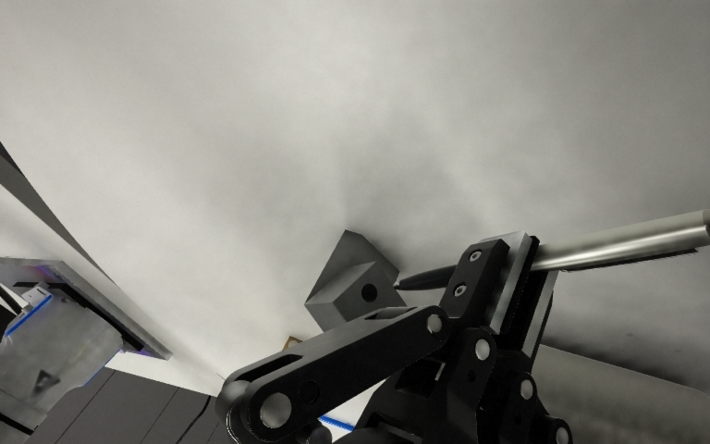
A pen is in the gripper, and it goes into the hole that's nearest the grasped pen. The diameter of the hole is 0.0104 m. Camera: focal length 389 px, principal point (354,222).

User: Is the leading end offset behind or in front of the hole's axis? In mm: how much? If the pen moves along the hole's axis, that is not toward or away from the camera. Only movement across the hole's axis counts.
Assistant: 2 mm behind
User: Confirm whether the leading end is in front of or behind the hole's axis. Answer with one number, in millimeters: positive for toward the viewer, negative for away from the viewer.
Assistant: -2
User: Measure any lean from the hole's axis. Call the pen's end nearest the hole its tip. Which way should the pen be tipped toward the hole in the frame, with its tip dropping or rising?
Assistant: rising
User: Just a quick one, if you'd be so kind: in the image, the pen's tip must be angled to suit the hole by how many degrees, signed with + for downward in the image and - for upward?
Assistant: -2°
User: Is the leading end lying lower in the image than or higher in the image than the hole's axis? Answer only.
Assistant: higher
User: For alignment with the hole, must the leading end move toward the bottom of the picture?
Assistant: yes
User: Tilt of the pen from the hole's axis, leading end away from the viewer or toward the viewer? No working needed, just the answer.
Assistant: toward
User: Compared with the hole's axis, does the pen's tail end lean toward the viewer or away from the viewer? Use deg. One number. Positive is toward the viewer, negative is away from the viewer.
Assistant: -2
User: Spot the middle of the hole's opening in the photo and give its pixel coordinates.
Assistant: (369,292)
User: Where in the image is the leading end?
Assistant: (395,286)
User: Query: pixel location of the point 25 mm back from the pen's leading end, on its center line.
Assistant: (429,280)
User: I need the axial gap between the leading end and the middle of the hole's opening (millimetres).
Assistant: 23
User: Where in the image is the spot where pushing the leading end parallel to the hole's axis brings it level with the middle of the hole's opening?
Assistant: (371,289)
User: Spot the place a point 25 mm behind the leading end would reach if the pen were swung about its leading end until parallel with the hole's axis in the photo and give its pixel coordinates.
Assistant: (427,282)
